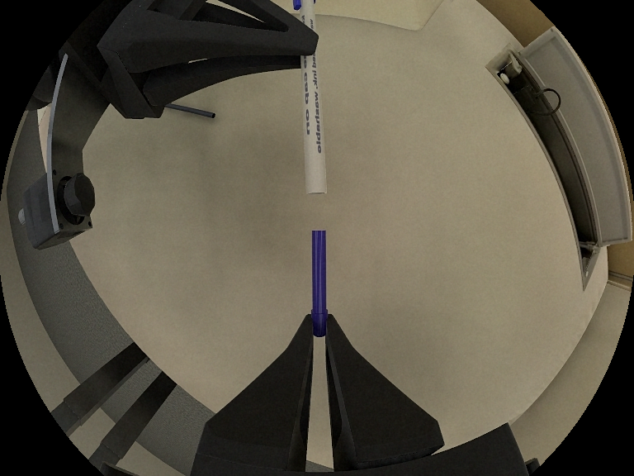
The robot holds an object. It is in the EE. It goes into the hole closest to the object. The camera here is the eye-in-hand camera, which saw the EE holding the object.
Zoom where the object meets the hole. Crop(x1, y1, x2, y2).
crop(240, 150, 410, 320)
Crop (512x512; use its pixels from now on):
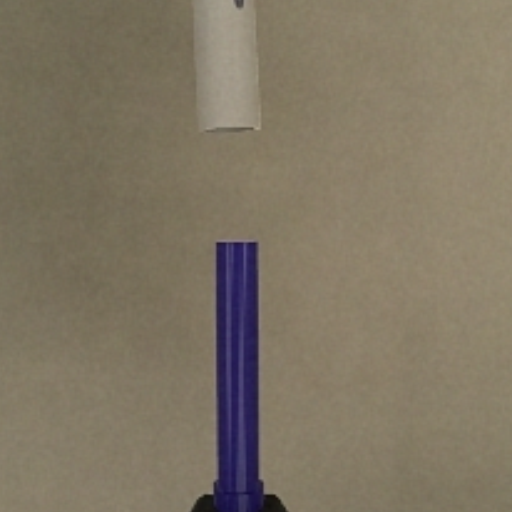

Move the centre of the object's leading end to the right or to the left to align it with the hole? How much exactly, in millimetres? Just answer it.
left, 0.2 mm

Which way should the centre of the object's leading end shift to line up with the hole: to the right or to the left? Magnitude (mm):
left, 0.2 mm

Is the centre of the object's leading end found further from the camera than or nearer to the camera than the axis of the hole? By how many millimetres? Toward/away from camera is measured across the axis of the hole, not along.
Can't tell exactly from this view: probably between 1.0 mm nearer and 15.0 mm further. I'd look again from closer, or from another side.

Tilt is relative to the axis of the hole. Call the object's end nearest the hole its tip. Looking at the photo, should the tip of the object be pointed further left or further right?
It should be pointed further left.
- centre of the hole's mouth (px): (229, 129)
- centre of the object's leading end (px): (236, 241)
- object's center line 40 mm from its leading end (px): (238, 505)
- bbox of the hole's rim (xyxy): [203, 127, 255, 132]
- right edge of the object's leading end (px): (257, 241)
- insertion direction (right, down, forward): [-0.05, -0.99, -0.11]
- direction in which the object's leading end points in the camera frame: [-0.01, -1.00, -0.09]
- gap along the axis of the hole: 15.1 mm
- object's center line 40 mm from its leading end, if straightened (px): (248, 502)
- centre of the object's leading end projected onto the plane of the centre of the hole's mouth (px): (231, 133)
